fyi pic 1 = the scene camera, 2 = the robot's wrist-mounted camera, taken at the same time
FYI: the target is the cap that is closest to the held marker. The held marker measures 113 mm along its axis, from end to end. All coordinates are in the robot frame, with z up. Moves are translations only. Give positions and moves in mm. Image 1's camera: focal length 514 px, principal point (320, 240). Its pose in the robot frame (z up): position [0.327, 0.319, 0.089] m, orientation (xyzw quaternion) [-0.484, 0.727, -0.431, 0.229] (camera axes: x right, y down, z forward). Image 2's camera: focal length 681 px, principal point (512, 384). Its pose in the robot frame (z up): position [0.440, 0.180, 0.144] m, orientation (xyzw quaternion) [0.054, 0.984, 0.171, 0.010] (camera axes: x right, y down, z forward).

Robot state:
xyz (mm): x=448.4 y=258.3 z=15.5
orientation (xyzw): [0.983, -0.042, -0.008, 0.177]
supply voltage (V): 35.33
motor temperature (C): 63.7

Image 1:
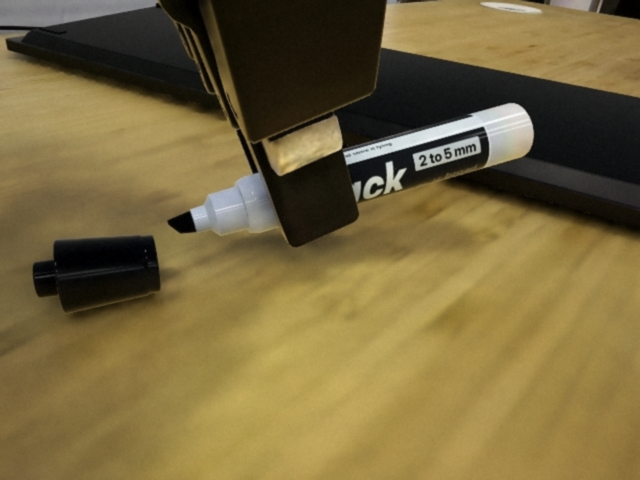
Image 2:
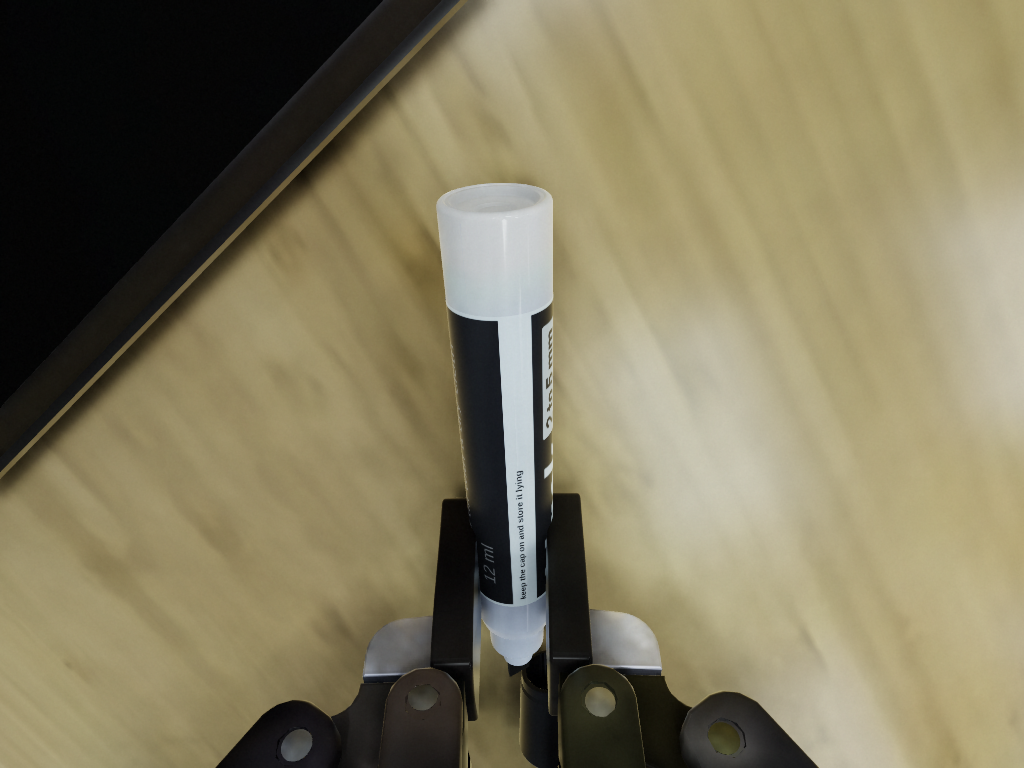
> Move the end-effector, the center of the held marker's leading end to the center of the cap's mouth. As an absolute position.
x=439.7 y=263.5 z=10.0
